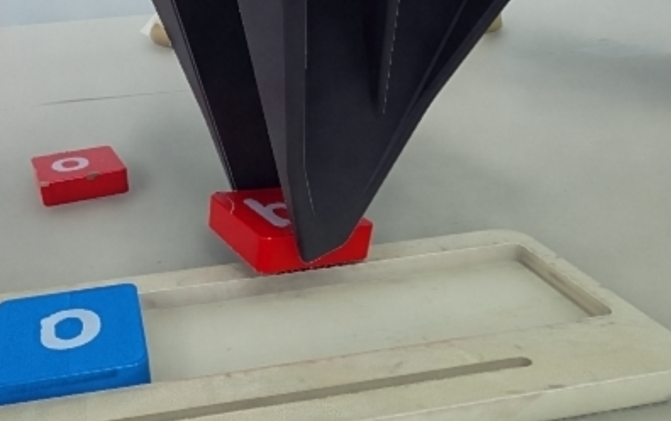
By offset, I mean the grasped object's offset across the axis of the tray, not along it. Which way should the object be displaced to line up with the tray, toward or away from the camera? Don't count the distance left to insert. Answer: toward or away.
toward
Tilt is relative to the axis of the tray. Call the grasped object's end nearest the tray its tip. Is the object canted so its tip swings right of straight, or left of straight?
Left
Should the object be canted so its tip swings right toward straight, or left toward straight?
Right
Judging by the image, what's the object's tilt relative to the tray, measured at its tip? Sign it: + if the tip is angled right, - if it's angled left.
-6°
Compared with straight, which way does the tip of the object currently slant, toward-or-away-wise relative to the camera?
Toward the camera
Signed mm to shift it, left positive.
-16 mm
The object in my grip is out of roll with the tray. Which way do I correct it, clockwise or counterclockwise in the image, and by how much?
Clockwise, by 14°.
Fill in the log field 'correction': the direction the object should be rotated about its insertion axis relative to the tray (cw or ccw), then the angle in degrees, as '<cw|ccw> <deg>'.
cw 14
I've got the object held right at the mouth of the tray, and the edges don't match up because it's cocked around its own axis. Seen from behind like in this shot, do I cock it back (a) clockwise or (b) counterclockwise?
a
